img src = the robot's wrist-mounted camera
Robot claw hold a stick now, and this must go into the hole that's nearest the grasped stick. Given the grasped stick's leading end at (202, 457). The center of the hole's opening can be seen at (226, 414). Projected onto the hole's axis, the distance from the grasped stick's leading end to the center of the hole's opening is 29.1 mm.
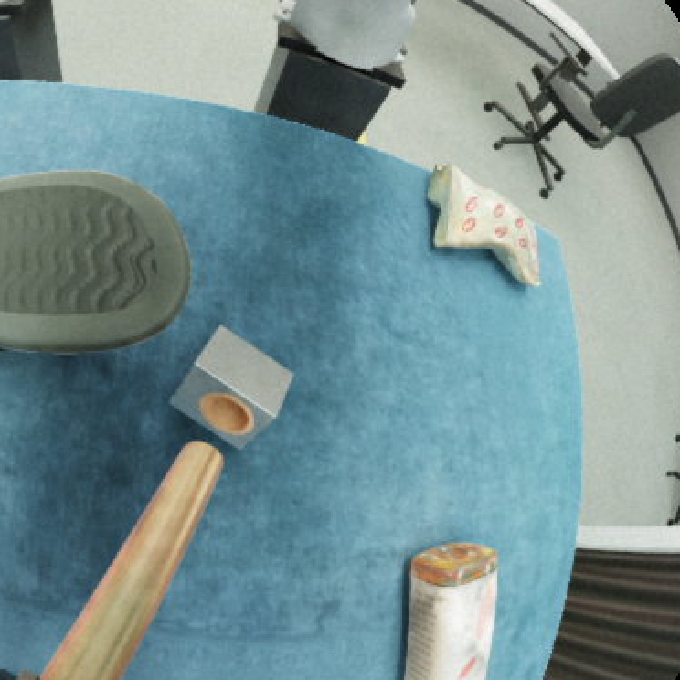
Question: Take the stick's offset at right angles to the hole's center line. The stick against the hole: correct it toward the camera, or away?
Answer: toward the camera
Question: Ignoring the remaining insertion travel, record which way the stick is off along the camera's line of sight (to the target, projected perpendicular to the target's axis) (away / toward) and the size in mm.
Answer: Away, 4.6 mm
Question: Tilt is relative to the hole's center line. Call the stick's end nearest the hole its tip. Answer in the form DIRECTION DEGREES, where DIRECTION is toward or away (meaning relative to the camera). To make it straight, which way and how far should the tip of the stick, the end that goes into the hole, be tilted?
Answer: toward 12
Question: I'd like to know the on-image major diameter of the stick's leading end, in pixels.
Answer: 44
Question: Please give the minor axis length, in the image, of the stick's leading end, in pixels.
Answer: 29
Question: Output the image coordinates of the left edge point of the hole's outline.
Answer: (205, 403)
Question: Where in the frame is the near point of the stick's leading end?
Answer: (210, 443)
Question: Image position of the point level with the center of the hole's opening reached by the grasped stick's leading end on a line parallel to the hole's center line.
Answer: (224, 418)
